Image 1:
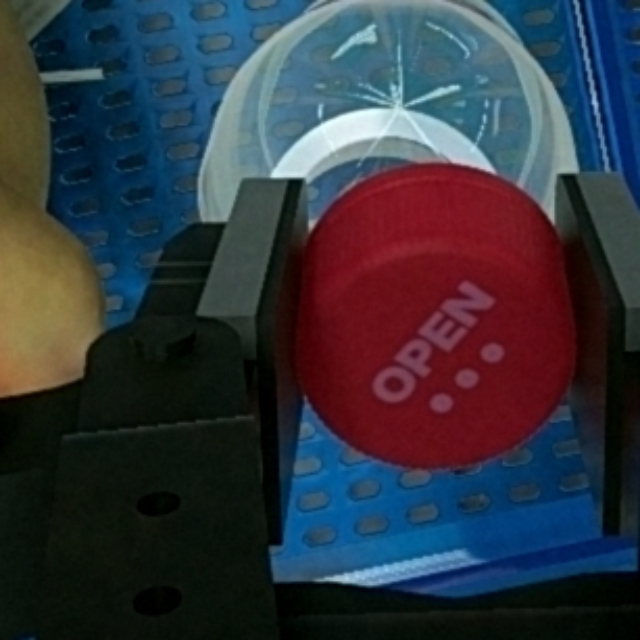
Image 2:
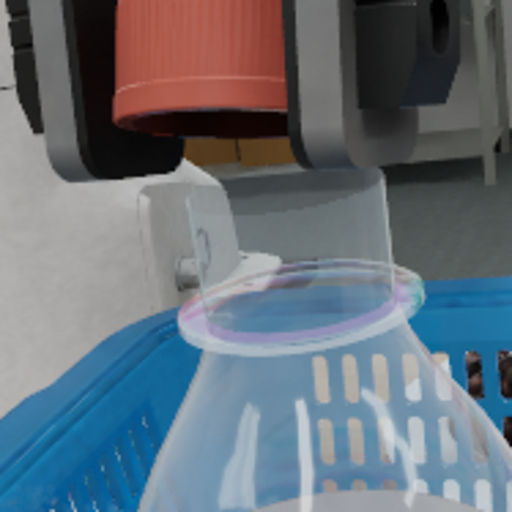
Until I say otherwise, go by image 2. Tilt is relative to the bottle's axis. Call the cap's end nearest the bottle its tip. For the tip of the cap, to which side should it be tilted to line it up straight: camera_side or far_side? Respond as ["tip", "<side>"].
["tip", "far_side"]
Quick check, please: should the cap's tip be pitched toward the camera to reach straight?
No
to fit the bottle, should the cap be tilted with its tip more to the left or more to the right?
right
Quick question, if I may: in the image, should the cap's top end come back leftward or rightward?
It should come back 9° leftward.
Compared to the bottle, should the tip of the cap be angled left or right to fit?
Right.
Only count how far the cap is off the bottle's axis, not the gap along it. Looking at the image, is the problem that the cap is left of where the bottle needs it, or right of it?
It's left of it.
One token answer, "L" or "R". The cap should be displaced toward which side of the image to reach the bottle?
R
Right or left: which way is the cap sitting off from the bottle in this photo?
left
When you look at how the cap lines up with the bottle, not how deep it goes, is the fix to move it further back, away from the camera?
No
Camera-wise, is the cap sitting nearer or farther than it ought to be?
farther
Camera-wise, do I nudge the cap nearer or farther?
nearer
